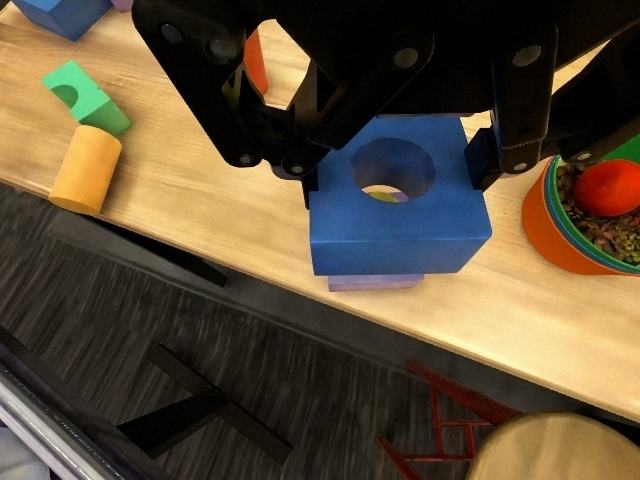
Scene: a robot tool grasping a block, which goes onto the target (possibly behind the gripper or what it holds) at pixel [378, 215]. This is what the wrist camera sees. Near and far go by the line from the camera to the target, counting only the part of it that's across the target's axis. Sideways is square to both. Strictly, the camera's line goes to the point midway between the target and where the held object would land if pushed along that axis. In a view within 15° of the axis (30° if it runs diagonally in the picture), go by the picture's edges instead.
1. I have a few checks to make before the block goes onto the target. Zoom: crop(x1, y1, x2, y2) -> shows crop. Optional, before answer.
crop(280, 80, 520, 320)
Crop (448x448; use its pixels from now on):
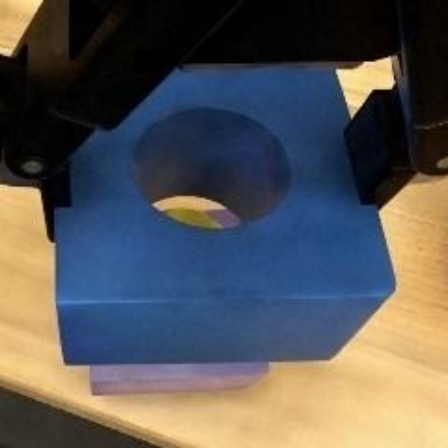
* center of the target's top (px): (183, 252)
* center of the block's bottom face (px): (187, 246)
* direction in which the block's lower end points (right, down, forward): [0.03, 0.46, 0.89]
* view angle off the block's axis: 34°
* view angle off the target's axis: 24°
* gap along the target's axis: 39.1 mm
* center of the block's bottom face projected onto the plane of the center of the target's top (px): (170, 289)

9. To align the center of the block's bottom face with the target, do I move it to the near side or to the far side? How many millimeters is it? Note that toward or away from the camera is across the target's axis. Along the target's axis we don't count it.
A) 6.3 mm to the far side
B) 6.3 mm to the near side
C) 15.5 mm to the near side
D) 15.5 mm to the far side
D

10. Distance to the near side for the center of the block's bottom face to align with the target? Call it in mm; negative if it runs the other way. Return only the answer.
-15.5

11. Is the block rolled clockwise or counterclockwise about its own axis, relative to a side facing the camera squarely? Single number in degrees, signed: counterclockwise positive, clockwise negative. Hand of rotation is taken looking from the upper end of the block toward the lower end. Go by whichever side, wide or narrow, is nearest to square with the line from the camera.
18

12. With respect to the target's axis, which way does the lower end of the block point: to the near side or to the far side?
near side

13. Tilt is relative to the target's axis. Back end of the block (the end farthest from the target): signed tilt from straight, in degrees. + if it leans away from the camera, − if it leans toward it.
8°
